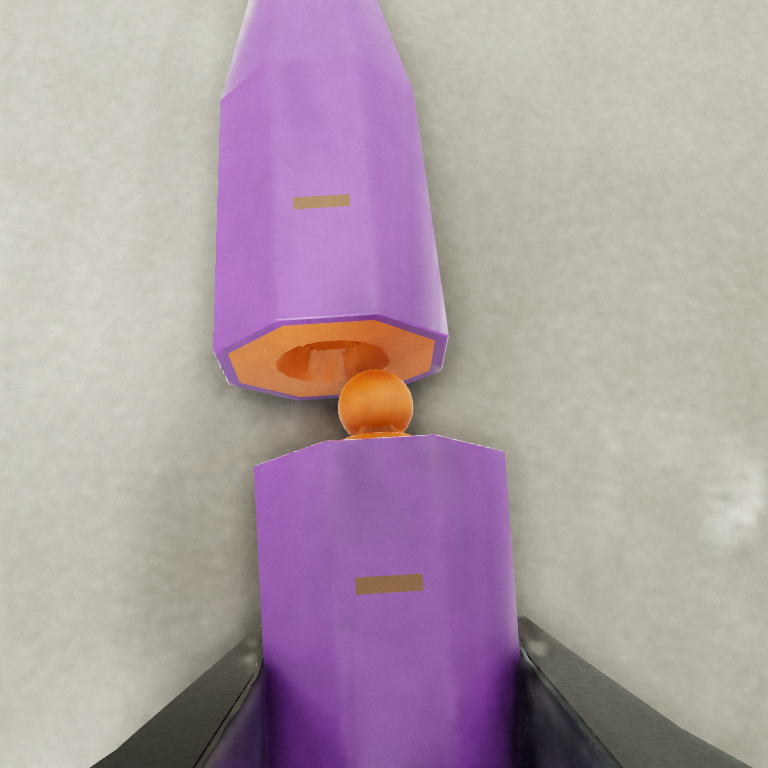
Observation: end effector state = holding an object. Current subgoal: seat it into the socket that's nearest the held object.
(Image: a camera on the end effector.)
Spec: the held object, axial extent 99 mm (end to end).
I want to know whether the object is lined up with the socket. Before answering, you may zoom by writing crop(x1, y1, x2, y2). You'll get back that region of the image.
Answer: crop(110, 160, 540, 590)
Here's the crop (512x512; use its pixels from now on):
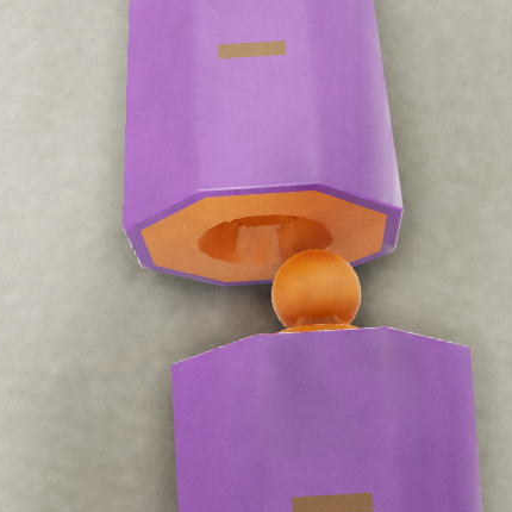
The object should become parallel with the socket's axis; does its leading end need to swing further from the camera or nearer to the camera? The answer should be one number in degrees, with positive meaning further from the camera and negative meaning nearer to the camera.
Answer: -1
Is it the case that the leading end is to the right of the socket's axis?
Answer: yes
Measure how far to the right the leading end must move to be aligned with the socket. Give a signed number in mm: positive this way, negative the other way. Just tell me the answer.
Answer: -5.8
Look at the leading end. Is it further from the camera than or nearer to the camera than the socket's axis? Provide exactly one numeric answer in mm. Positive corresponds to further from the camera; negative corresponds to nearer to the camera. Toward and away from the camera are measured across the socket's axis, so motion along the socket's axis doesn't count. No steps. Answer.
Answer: -2.3
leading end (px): [313, 252]
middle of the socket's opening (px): [266, 240]
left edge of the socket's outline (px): [200, 244]
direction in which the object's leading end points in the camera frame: [-0.06, -0.94, 0.33]
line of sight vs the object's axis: 70°
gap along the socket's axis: 2.9 mm
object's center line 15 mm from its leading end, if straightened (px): [322, 370]
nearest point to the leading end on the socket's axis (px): [267, 261]
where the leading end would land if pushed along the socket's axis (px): [312, 230]
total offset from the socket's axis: 6.3 mm
